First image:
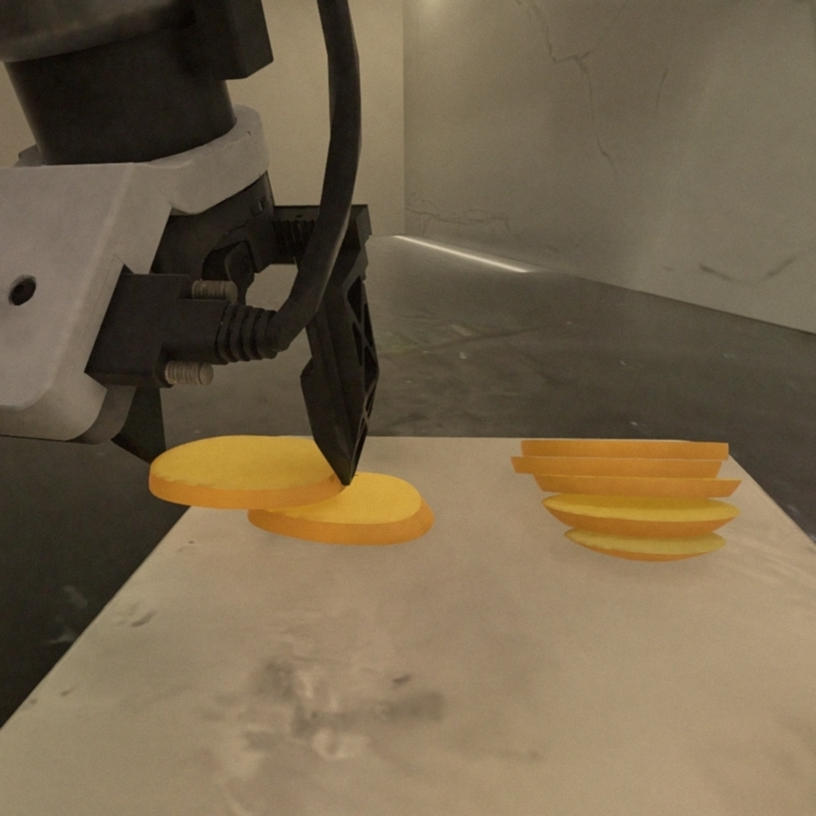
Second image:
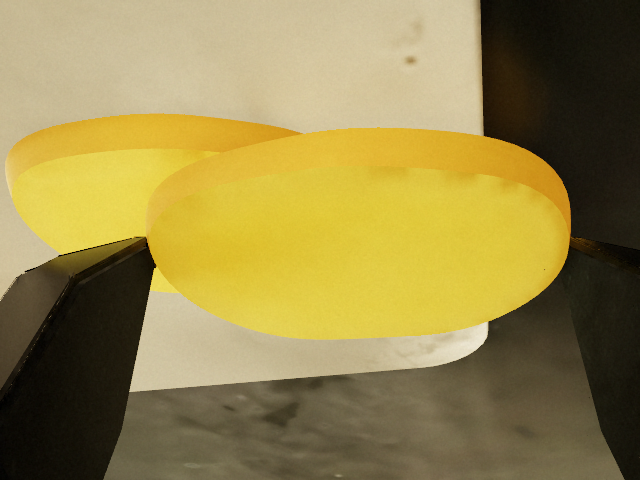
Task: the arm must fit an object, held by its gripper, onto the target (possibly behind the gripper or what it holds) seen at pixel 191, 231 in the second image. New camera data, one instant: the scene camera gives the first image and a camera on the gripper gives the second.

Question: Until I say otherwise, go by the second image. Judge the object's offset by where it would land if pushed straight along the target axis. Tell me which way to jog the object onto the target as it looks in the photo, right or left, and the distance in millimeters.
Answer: Left, 30 millimeters

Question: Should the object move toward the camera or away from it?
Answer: away

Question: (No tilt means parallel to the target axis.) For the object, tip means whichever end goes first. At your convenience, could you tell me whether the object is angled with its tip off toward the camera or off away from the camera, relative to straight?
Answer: Away

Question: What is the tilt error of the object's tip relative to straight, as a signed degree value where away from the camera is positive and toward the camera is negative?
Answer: +1.6°

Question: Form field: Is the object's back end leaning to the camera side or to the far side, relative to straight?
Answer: The back end leans 1.6° to the camera side.
